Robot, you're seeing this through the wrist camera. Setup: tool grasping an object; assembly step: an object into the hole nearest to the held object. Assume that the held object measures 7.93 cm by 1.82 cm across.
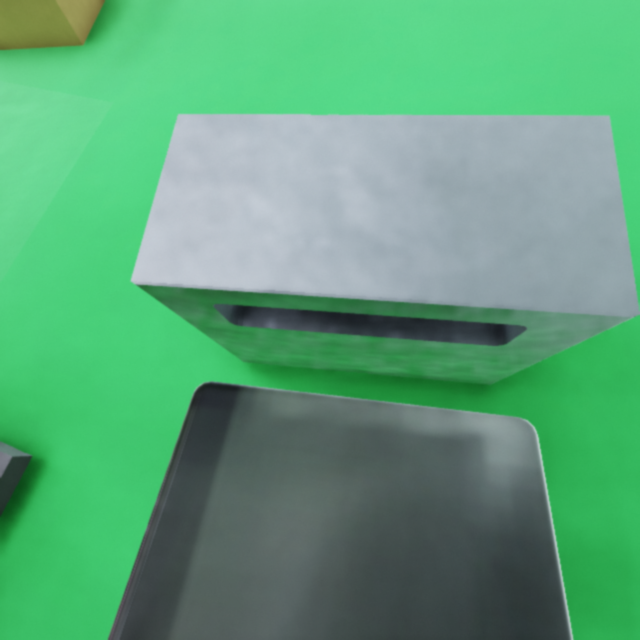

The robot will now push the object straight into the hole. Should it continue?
Not yet. Swing the object's back end 16° to the far side, pivoting on its leading end. Shift the object 3 mm to the far side. Then slide it straight in.

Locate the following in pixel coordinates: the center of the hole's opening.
[361, 325]

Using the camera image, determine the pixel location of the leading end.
[356, 408]

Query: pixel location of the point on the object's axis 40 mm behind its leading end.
[338, 605]

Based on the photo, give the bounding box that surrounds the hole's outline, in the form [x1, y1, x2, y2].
[209, 303, 532, 346]

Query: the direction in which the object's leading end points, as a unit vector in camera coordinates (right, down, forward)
[0.14, -0.83, 0.55]

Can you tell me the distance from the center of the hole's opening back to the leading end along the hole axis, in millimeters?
23 mm

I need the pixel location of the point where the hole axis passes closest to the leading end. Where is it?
[355, 409]

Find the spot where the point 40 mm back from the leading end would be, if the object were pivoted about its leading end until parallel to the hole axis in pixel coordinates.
[342, 594]

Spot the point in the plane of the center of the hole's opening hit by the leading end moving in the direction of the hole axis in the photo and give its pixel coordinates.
[363, 322]
